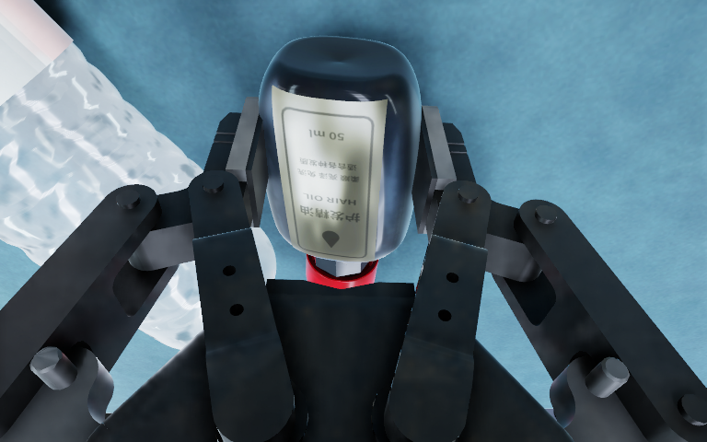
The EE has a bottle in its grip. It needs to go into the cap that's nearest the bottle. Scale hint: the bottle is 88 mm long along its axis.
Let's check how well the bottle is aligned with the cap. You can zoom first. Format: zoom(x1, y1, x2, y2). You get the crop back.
zoom(200, 110, 470, 380)
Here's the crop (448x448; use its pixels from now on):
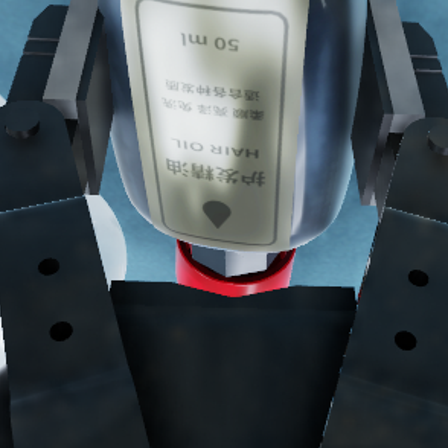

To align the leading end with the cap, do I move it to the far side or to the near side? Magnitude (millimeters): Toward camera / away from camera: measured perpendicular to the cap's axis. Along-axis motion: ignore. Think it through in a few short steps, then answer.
Leading end at (236, 234), cap at (237, 234)
Gap along the axis ≈ 2.2 mm
Pushed straight in, it lands at (235, 240)
Its miss has a component of 5.7 px to the near side
Scale that way ≈ 3.05 px/mm
Offset = 5.7 / 3.05 = 1.9 mm
Final answer: 1.9 mm to the far side

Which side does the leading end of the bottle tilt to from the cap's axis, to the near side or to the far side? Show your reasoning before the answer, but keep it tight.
Leading end at (236, 234)
50 mm back along its center line: (233, 87)
If it were straight, that would be at (252, 84)
The difference has a component of 4.4 px to the near side
At about 3.17 px/mm, that's 4.4 / 3.17 = 1.4 mm
Its tail end leans asin(1.4 / 50) = 2° that way, so its leading end points to the far side
Final answer: Far side

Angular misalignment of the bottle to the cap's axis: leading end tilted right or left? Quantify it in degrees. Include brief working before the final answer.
Leading end at (236, 234)
50 mm back along its center line: (233, 87)
If it were straight, that would be at (252, 84)
The difference has a component of 18.0 px left
At about 4.87 px/mm, that's 18.0 / 4.87 = 3.7 mm
Its tail end leans asin(3.7 / 50) = 4° that way, so its leading end points right
Final answer: 4° right
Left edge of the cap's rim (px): (183, 228)
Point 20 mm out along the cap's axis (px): (242, 182)
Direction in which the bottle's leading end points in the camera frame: [-0.01, 0.65, 0.76]
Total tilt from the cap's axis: 5°
